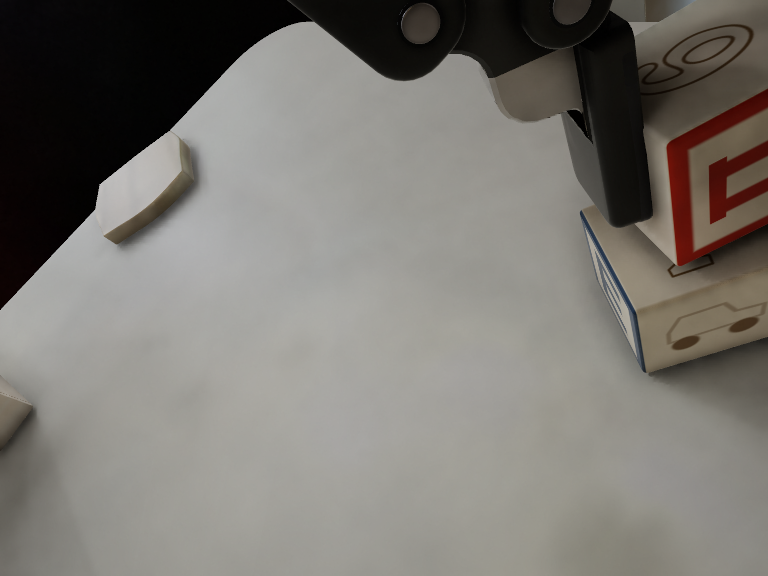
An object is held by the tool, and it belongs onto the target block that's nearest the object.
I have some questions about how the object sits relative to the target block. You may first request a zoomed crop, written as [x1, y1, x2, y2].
[388, 30, 768, 410]
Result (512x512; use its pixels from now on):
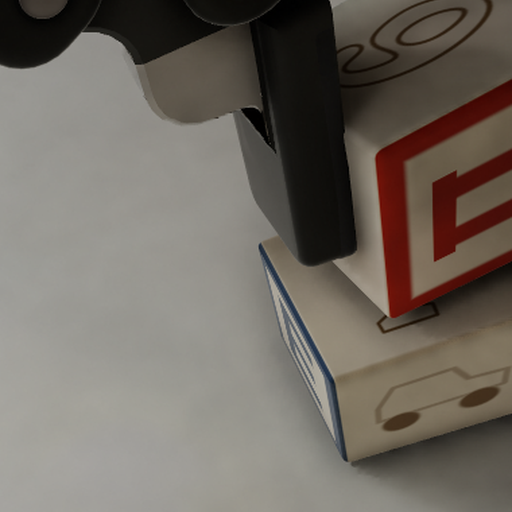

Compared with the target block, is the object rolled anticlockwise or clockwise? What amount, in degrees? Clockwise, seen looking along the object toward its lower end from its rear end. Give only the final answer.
anticlockwise, 9°

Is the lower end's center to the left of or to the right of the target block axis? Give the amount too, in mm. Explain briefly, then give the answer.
Lower end at (424, 212), target block at (391, 267)
Gap along the axis ≈ 1.8 mm
Pushed straight on, it lands at (424, 220)
Its miss has a component of 33.3 px to the right
Scale that way ≈ 7.82 px/mm
Offset = 33.3 / 7.82 = 4.3 mm
=> right, 4.3 mm

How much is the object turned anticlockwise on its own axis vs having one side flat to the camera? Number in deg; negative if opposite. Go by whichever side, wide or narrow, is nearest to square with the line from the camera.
+33

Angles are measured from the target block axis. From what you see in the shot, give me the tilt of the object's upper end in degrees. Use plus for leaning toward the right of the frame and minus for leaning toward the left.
-2°

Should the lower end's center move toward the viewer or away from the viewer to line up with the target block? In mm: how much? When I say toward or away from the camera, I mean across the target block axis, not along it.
toward, 8.6 mm

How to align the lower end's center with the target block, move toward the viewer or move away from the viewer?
toward

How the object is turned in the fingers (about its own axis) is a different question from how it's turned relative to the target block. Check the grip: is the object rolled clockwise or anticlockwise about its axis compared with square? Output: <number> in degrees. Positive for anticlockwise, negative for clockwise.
+8

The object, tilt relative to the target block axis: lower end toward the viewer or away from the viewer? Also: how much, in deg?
toward, 5°

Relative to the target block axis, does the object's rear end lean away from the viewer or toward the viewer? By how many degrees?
away, 5°

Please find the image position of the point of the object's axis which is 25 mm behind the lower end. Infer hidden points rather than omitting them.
(420, 68)

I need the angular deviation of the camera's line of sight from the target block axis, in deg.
37°

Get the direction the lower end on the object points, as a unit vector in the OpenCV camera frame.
[0.45, 0.58, 0.67]

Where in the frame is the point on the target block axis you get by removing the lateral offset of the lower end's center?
(391, 260)
